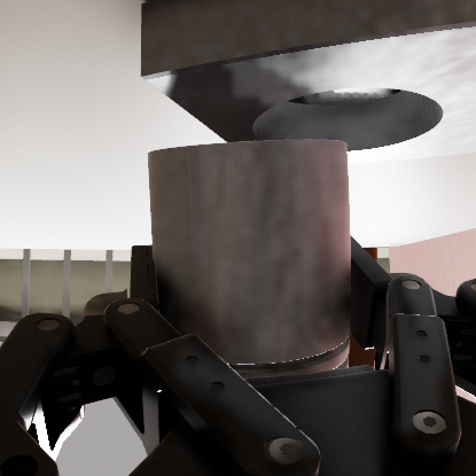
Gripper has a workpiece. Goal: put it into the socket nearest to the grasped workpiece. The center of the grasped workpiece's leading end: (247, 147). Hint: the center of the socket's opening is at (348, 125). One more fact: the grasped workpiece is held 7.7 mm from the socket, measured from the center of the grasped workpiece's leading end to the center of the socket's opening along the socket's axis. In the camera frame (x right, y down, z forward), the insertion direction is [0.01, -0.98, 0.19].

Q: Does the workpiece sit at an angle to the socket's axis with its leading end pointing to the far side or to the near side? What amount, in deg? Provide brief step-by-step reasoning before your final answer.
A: If it were straight, the workpiece would be seen about 74° from end-on
It's seen about 87° from end-on
Its back end leans 87 - 74 = 13° to the far side, so its leading end points to the near side
=> Near side, 13 deg
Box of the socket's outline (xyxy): [253, 87, 443, 152]
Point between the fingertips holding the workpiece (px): (241, 262)
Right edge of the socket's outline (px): (440, 120)
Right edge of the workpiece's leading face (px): (346, 142)
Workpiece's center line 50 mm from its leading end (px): (252, 315)
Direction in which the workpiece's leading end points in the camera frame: [-0.05, -1.00, -0.03]
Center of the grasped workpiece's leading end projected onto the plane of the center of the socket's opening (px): (245, 122)
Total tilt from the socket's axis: 13 deg
